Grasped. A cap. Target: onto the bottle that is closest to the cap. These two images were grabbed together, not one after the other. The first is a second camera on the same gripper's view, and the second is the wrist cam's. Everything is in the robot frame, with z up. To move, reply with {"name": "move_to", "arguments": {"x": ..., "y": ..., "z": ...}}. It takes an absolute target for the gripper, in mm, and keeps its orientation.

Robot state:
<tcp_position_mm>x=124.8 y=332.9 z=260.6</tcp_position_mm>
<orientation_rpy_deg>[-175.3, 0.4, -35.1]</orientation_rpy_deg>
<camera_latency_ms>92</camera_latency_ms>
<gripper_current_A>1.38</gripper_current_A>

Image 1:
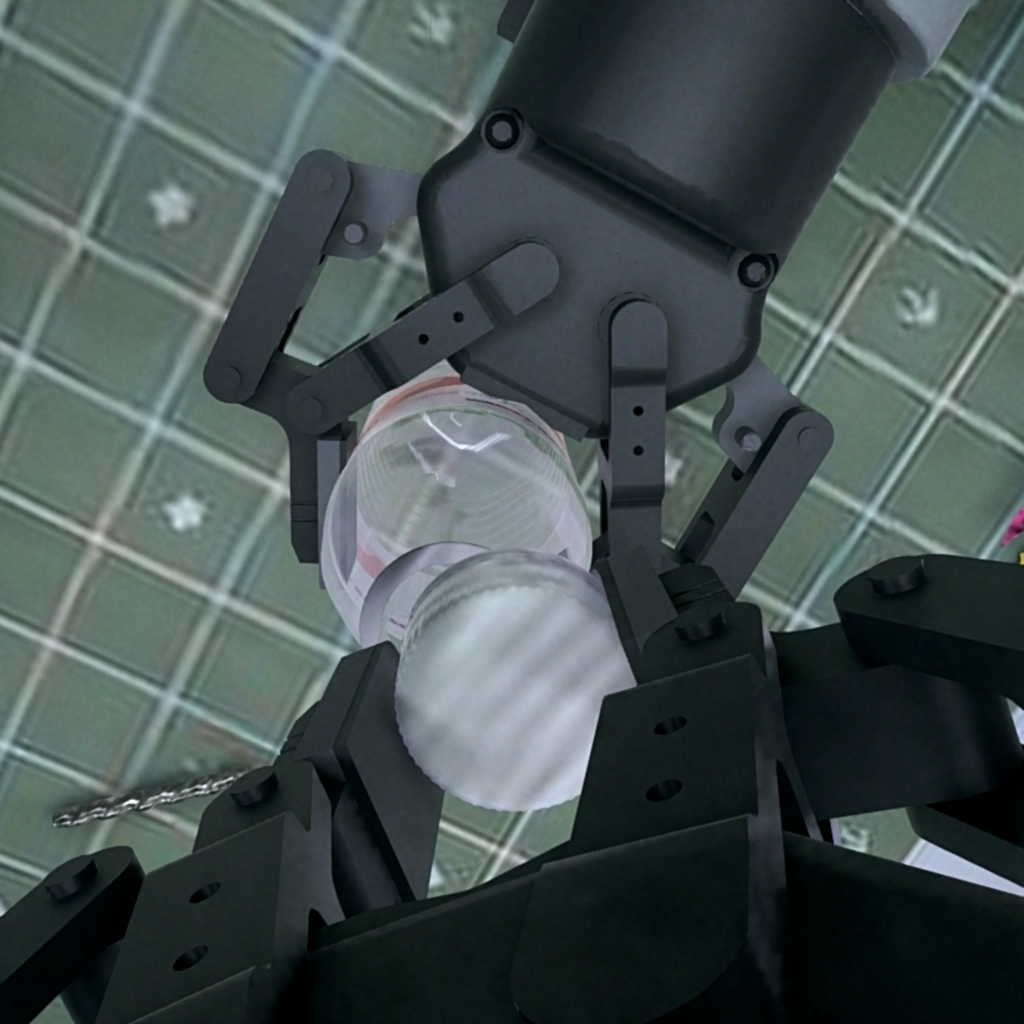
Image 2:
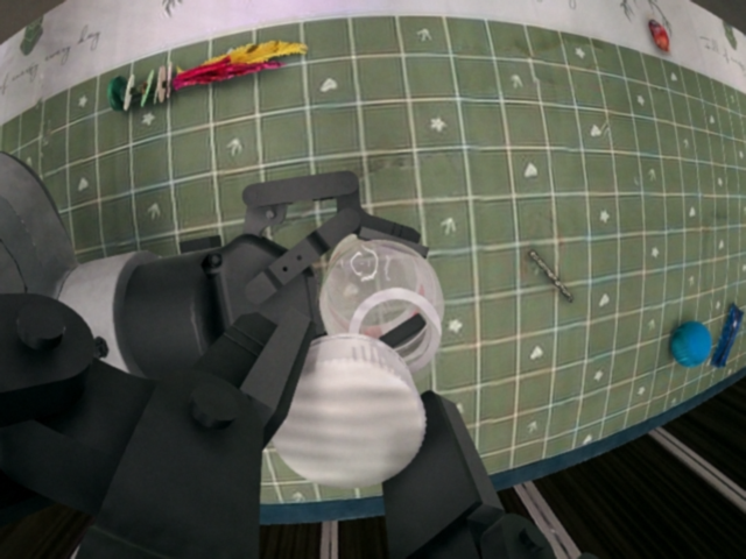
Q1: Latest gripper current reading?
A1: 1.38 A
